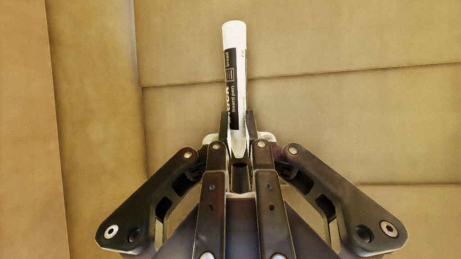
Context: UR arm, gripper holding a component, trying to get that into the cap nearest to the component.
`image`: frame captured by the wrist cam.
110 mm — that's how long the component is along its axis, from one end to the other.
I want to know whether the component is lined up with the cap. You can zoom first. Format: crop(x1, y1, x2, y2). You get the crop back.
crop(190, 90, 290, 190)
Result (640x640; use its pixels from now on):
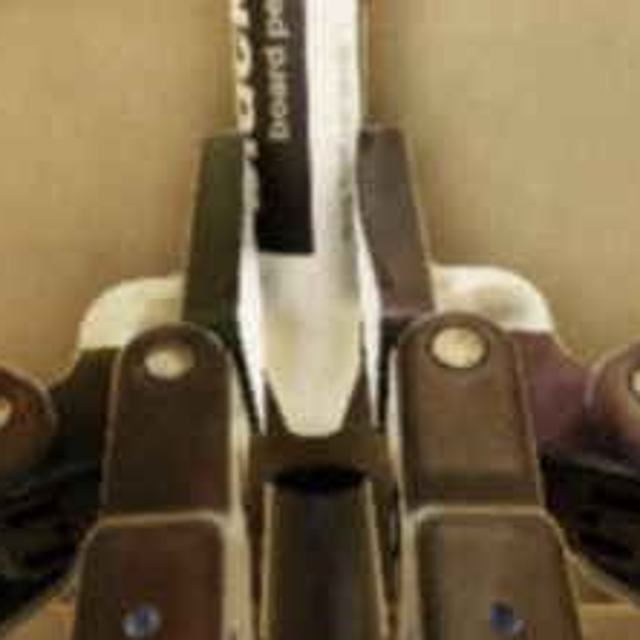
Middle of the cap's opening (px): [317, 481]
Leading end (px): [314, 424]
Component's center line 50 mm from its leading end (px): [300, 88]
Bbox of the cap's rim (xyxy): [269, 468, 366, 495]
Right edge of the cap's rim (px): [367, 479]
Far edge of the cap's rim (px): [317, 467]
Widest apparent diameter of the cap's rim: 98 px
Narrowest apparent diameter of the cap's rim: 27 px
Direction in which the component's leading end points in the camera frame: [0.05, 0.97, 0.25]
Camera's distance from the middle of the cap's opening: 14.3 cm
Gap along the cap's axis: 7.6 mm
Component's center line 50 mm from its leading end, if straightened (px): [300, 90]
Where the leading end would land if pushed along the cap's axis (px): [316, 474]

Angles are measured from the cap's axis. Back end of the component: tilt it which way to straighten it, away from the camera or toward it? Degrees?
Away from the camera, 12°

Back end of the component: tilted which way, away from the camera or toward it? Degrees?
Toward the camera, 12°

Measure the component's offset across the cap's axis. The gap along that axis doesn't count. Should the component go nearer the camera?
Yes

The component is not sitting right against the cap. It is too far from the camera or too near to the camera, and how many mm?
Too far from the camera, by 3.6 mm.
